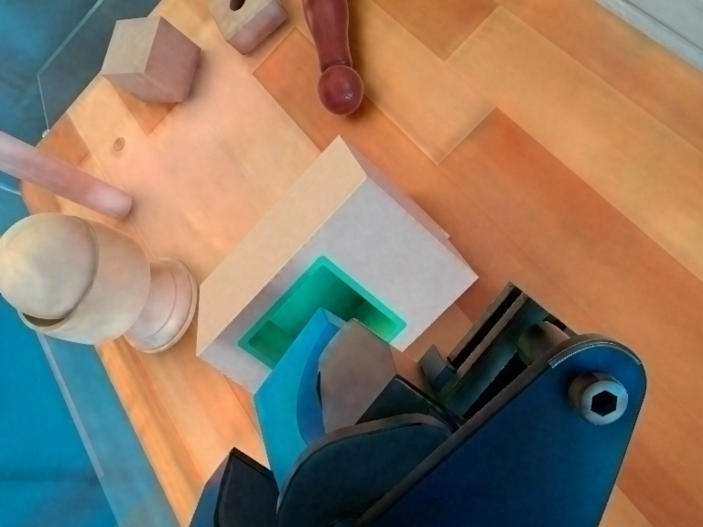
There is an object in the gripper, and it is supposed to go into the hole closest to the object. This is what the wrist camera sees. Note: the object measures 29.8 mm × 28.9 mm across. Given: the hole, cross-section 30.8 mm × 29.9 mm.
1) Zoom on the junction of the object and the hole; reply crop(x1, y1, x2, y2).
crop(170, 230, 430, 490)
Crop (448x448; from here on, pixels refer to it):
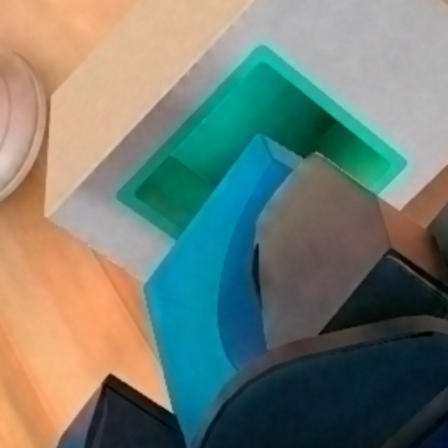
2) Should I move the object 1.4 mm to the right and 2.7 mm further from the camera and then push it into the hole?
Not yet. That move goes the wrong way. Tilt the object's back end 5 degrees to the left, pivoting on its leading end. Roll it 6 degrees clockwise, as seen from its back end. Shift the object 1.4 mm to the right and 2.7 mm nearer to the camera. Then slide it straight in.
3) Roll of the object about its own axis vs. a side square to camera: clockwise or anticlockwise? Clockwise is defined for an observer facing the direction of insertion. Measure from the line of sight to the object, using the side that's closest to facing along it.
Anticlockwise
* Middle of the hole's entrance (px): [264, 179]
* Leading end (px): [274, 251]
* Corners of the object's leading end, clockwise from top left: [256, 129], [404, 216], [290, 363], [139, 287]
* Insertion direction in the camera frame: [-0.17, -0.40, 0.90]
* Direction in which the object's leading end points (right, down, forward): [-0.25, -0.35, 0.90]
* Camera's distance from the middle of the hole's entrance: 19.5 cm
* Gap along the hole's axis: 16.8 mm
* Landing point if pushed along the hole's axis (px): [259, 195]
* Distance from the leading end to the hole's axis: 3.0 mm
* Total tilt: 5 degrees
